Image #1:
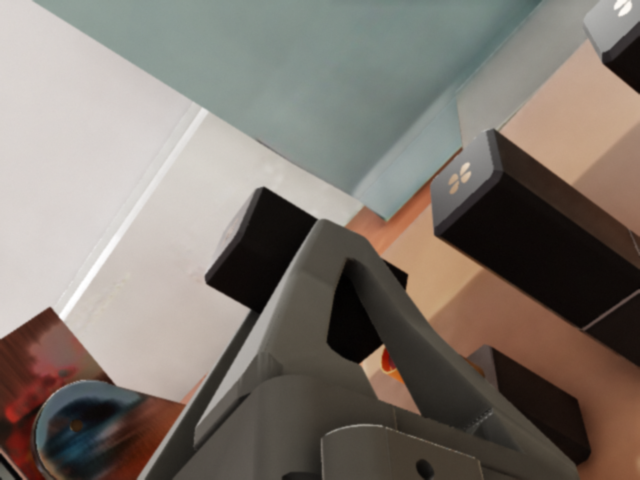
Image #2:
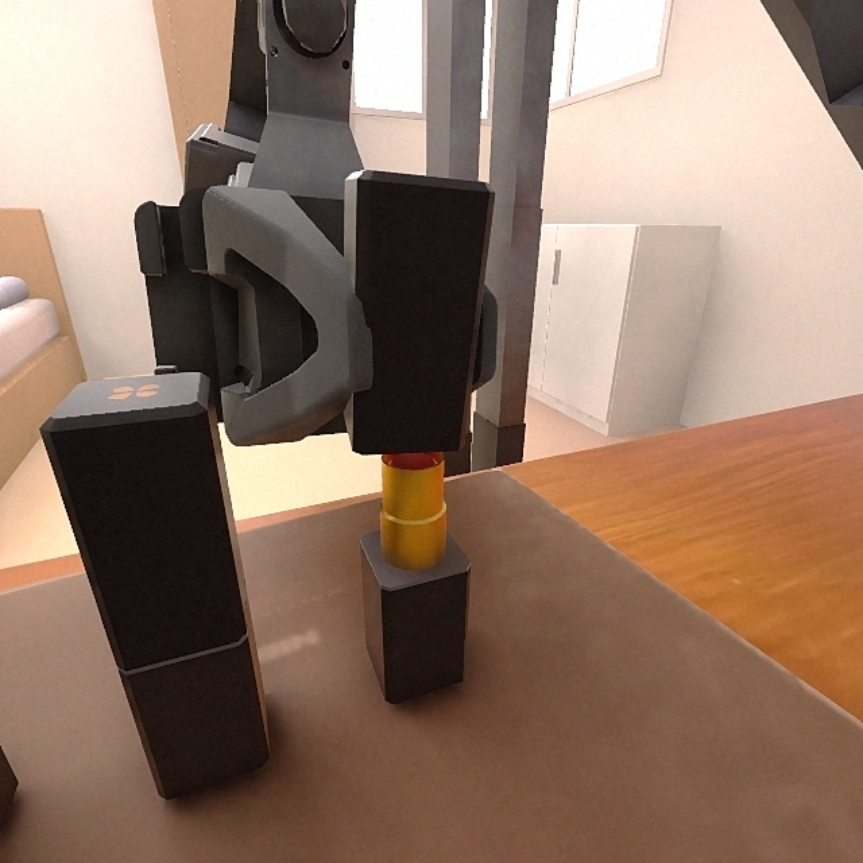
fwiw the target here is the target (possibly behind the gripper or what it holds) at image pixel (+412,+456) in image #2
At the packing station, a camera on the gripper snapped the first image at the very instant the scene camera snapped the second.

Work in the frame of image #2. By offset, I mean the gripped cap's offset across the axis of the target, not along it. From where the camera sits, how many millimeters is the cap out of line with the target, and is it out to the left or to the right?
2 mm, to the left
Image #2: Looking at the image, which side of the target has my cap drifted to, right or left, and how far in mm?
Left, 2 mm
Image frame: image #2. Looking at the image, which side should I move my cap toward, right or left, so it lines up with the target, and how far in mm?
Right, 2 mm
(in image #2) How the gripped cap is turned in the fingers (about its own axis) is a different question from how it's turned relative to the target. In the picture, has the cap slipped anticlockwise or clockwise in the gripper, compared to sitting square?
clockwise
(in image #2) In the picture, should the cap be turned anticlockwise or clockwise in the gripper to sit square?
anticlockwise
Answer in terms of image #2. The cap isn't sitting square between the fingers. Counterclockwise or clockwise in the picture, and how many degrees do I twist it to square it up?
Counterclockwise, 7°
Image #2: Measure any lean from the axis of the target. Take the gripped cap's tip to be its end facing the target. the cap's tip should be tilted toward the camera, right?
yes
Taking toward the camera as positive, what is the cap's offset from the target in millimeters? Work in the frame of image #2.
4 mm
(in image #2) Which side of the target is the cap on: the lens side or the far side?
the lens side
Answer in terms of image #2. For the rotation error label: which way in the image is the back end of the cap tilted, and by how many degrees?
Right, 4°
